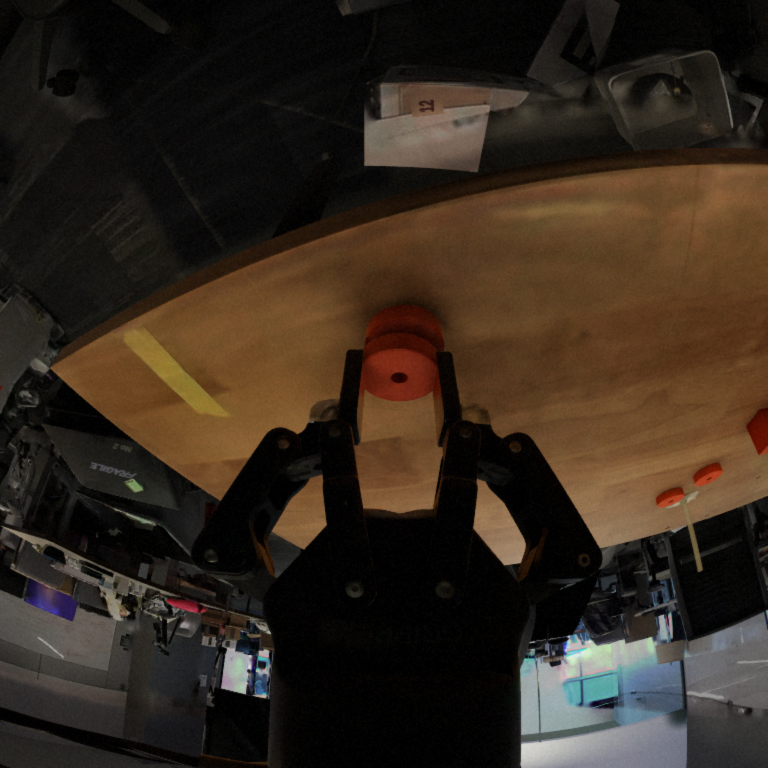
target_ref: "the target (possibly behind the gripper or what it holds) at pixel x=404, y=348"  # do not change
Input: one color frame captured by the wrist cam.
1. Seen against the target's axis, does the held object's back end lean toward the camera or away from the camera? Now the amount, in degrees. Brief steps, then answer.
If it were straight, the held object would be seen about 47° from end-on
It's seen about 48° from end-on
Its back end leans 48 - 47 = 1° away from the camera, so its leading end points toward the camera
=> away, 1 degree
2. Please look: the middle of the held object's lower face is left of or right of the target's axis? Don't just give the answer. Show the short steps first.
Leading end at (399, 360), target at (404, 348)
Gap along the axis ≈ 4.4 mm
Pushed straight on, it lands at (399, 353)
Its miss has a component of 4.9 px left
Scale that way ≈ 2.15 px/mm
Offset = 4.9 / 2.15 = 2.3 mm
=> left
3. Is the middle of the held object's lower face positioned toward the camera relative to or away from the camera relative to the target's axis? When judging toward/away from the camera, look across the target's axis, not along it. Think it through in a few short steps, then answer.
Leading end at (399, 360), target at (404, 348)
Gap along the axis ≈ 4.4 mm
Pushed straight on, it lands at (399, 353)
Its miss has a component of 5.6 px away from the camera
Scale that way ≈ 1.51 px/mm
Offset = 5.6 / 1.51 = 3.7 mm
=> away
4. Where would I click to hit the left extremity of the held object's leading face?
(359, 360)
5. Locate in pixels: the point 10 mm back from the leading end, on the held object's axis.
(399, 377)
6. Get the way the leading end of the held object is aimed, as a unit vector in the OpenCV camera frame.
[0.03, -0.78, 0.62]
